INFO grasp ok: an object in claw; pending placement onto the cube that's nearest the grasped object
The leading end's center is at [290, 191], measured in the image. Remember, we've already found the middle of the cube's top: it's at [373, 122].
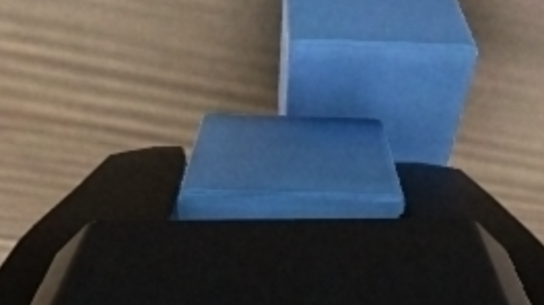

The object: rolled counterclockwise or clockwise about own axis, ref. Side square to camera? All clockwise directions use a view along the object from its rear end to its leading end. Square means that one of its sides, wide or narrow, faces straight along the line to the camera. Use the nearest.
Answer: Clockwise
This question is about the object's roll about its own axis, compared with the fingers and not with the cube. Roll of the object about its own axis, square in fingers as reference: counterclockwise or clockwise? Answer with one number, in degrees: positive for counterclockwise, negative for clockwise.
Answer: -3
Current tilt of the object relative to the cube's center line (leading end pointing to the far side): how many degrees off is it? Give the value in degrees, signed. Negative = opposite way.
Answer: 16
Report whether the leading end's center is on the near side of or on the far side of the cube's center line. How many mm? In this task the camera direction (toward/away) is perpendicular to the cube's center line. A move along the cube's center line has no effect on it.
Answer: 10.2 mm to the far side
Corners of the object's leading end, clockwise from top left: [201, 110], [383, 117], [368, 262], [205, 258]
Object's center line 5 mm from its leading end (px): [290, 206]
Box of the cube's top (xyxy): [281, 42, 481, 186]
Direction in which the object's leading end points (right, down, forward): [-0.06, -0.49, 0.87]
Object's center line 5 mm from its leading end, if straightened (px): [291, 212]
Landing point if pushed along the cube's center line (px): [290, 174]
